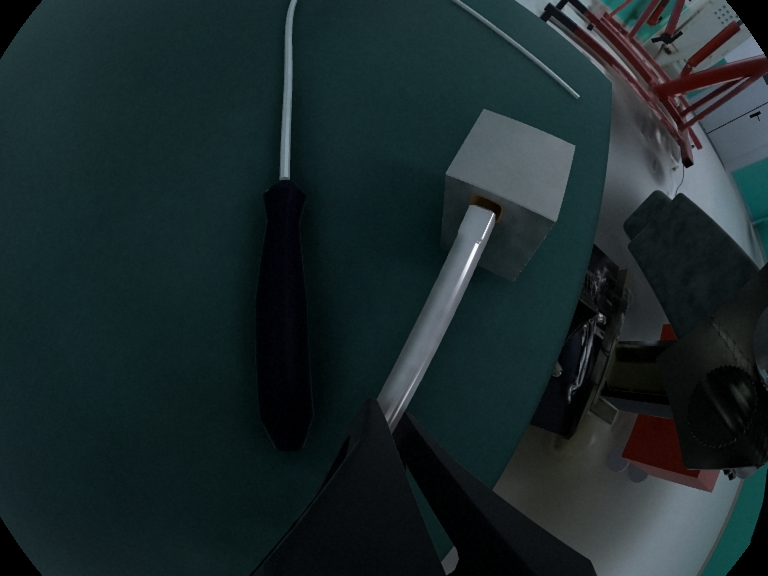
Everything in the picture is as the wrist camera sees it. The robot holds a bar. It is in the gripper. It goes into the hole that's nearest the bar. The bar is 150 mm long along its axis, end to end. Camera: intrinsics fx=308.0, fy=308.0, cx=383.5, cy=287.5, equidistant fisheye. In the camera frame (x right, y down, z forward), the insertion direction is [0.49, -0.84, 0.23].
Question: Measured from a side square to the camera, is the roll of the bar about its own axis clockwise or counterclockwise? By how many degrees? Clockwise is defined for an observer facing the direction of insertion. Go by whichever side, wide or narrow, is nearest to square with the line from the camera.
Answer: counterclockwise, 10.6 degrees
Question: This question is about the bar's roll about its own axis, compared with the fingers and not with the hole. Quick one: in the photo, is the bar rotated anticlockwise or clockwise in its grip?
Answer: It's rotated anticlockwise in its grip.
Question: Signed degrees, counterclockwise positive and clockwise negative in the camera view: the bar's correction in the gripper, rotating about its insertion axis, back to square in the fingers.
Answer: -30.1°
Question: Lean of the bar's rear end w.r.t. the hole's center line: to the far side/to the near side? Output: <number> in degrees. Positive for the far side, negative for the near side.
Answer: 10.8
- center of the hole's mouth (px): [485, 208]
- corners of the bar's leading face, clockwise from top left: [470, 201], [496, 210], [495, 222], [471, 213]
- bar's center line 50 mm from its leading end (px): [421, 346]
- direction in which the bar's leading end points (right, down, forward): [0.44, -0.89, 0.05]
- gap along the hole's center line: 1 mm
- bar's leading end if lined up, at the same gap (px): [484, 211]
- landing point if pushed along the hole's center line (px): [484, 209]
